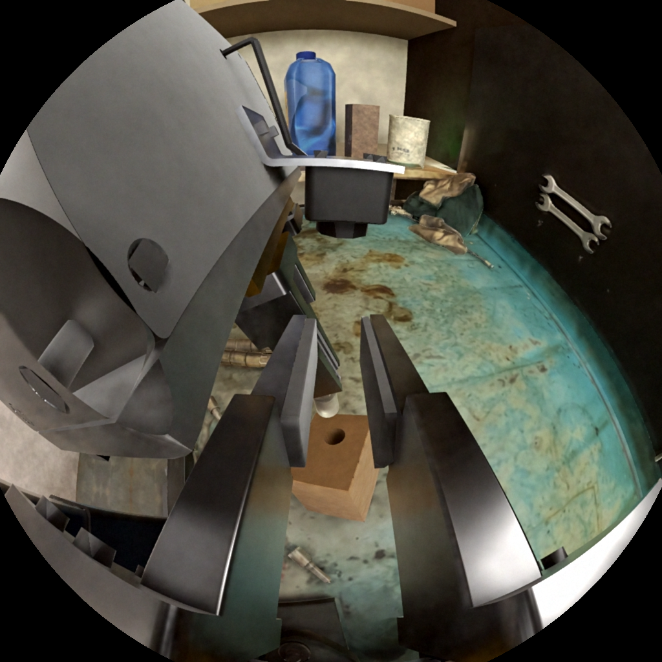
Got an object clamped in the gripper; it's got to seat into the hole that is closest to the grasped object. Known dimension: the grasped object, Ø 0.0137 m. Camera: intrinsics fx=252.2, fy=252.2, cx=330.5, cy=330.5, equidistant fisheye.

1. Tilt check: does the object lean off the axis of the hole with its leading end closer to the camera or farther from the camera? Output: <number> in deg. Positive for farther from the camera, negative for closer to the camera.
18
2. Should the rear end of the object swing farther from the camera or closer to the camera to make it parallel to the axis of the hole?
Farther
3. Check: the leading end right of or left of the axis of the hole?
Right
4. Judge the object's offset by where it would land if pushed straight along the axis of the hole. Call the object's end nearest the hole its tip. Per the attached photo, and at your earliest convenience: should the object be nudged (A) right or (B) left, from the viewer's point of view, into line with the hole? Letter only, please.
B
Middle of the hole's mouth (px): (334, 436)
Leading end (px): (327, 408)
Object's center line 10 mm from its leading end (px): (325, 399)
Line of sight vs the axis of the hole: 43 deg
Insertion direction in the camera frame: [0.27, 0.87, 0.41]
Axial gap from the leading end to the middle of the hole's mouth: 25 mm
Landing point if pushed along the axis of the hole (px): (338, 434)
